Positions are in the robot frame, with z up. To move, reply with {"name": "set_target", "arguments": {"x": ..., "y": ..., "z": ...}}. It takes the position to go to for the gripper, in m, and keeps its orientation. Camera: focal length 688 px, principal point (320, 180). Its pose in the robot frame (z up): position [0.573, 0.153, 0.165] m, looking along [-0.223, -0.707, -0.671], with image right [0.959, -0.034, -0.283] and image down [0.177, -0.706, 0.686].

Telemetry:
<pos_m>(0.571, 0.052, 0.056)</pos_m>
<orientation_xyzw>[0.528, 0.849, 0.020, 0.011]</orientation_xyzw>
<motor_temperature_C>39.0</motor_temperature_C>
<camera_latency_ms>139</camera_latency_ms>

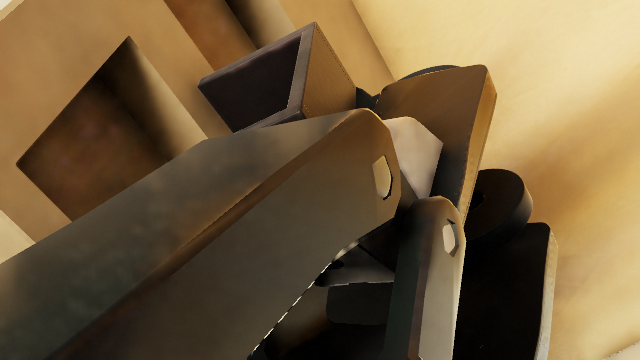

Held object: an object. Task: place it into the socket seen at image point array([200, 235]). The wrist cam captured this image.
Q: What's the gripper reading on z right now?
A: 0.056
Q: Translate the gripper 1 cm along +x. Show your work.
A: Now at (0.571, 0.052, 0.056)
Move by (0.010, 0.000, 0.000)
x: 0.571 + 0.010 = 0.581
y: 0.052 + 0.000 = 0.052
z: 0.056 + 0.000 = 0.056
So: {"name": "set_target", "arguments": {"x": 0.581, "y": 0.052, "z": 0.056}}
